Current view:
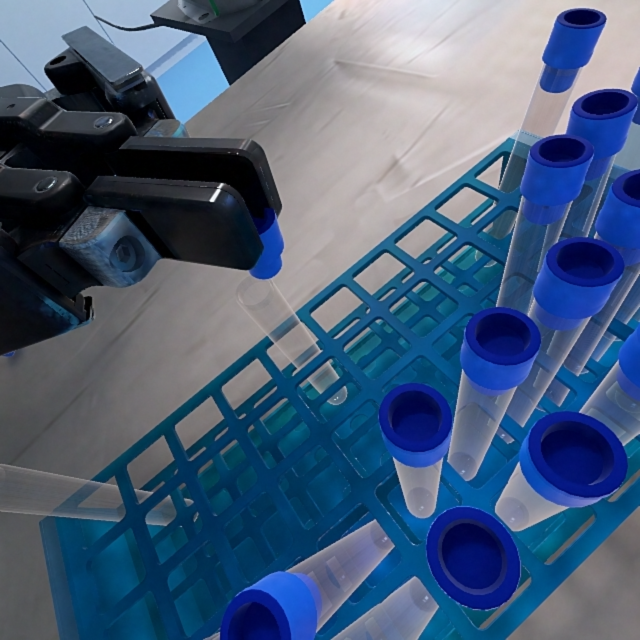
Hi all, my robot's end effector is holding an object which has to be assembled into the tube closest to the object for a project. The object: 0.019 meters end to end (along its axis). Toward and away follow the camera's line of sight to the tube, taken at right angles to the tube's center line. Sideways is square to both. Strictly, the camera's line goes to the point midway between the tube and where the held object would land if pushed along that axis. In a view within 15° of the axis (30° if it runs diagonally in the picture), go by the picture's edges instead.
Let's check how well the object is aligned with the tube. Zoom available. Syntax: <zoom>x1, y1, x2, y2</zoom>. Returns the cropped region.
<zoom>210, 200, 330, 320</zoom>
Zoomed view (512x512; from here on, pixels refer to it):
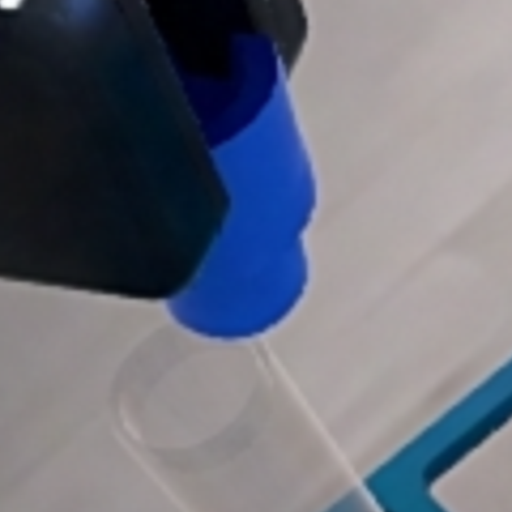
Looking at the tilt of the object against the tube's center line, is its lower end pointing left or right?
left
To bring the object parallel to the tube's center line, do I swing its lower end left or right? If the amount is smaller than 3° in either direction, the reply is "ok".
right
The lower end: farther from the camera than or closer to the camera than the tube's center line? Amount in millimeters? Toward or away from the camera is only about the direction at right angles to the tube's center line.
3.0 mm farther
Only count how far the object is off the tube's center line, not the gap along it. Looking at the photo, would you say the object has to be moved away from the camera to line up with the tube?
No
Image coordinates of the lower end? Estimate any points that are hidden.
(238, 287)
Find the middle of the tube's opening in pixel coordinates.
(187, 385)
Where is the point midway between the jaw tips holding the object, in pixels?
(206, 35)
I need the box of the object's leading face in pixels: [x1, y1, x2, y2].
[165, 230, 311, 347]
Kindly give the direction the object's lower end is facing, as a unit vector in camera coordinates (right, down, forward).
[0.09, 0.51, 0.85]
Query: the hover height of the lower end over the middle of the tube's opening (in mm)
1.7
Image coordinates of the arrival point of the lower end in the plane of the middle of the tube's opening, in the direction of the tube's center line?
(248, 301)
